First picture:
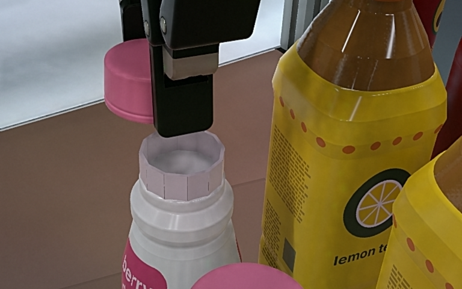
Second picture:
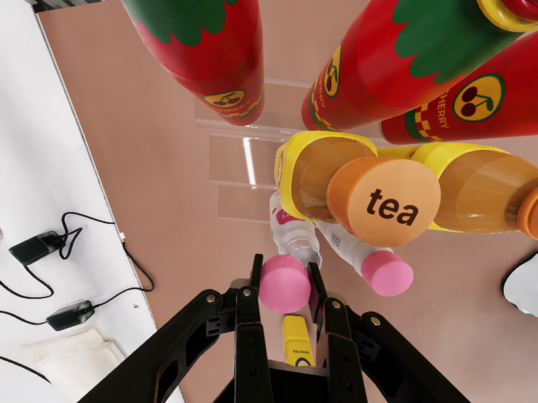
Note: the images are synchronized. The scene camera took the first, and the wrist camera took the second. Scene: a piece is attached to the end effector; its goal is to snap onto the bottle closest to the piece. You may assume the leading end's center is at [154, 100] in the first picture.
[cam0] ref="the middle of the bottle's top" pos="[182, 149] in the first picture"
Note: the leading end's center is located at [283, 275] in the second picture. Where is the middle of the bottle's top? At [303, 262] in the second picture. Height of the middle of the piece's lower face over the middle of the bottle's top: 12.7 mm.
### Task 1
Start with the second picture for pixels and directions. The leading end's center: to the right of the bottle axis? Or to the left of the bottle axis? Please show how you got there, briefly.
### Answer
Leading end at [283, 275], bottle at [303, 262]
Gap along the axis ≈ 12.7 mm
Pushed straight on, it lands at [282, 265]
Its miss has a component of 21.7 px to the left
Scale that way ≈ 1.1 px/mm
Offset = 21.7 / 1.1 = 19.7 mm
Answer: Left

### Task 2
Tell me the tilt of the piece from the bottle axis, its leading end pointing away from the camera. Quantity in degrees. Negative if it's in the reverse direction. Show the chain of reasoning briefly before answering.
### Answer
If it were straight, the piece would be seen about 39° from end-on
It's seen about 36° from end-on
Its back end leans 39 - 36 = 3° nearer to the camera, so its leading end points further from the camera
Answer: 3
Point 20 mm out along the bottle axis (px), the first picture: [182, 107]
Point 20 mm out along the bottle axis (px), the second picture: [308, 278]
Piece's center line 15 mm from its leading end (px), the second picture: [284, 288]
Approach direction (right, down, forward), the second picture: [-0.01, -0.27, 0.96]
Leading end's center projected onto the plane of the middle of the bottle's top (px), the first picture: [155, 126]

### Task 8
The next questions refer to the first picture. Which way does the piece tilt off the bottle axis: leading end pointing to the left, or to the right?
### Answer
Left
